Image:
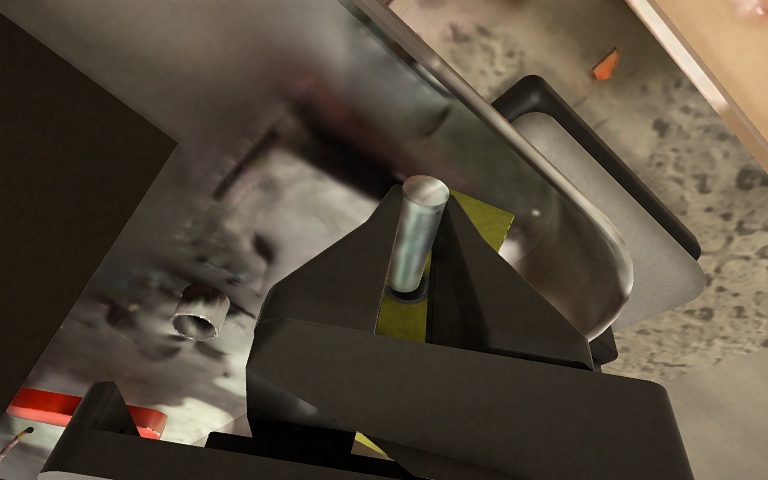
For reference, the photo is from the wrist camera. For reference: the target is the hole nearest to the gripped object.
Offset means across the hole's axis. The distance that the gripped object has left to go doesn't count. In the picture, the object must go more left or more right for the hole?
More right

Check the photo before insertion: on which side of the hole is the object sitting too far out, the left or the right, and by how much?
The left, 2 mm

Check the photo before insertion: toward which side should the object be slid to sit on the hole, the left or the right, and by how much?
The right, 2 mm
